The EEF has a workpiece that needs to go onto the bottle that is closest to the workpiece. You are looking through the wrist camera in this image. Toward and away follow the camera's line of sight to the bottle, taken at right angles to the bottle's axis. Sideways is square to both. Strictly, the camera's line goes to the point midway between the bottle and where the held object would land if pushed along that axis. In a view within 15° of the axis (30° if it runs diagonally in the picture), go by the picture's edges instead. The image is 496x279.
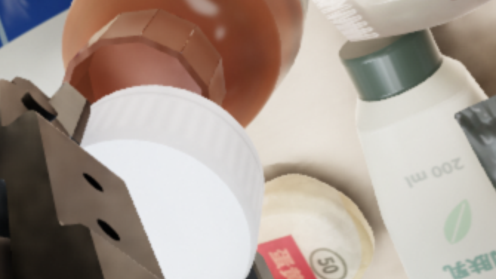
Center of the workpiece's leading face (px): x=161, y=177
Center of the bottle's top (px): x=134, y=112
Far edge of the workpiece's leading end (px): x=122, y=248
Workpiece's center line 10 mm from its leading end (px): x=151, y=205
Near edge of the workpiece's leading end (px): x=206, y=94
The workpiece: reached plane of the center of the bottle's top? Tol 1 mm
No
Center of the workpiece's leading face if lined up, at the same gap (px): x=113, y=146
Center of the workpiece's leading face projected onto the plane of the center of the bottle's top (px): x=177, y=140
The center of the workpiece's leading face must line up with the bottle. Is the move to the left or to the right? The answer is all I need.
Left
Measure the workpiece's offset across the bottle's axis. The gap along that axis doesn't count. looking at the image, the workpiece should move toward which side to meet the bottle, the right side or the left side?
the left side
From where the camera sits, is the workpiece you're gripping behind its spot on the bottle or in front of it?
Behind
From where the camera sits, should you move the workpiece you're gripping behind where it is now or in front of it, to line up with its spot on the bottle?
In front
